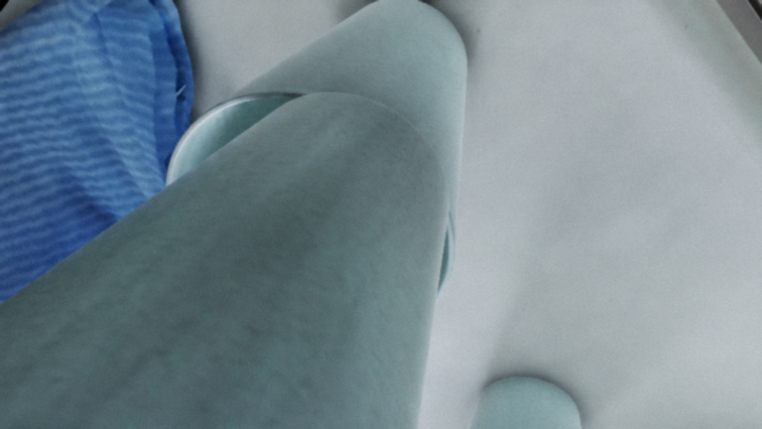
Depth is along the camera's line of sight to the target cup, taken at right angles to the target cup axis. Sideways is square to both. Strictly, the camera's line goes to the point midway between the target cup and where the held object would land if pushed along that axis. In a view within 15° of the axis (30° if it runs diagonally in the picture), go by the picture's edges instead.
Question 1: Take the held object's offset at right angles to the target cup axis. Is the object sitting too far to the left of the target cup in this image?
No
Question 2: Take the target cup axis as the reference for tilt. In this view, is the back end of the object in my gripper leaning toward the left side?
Yes
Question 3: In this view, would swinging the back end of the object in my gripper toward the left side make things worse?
Yes
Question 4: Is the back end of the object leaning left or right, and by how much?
Left, 2°
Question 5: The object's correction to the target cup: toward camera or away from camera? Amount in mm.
Away from camera, 25.8 mm.
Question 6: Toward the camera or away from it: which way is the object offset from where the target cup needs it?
Toward
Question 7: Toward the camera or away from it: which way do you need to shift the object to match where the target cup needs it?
Away
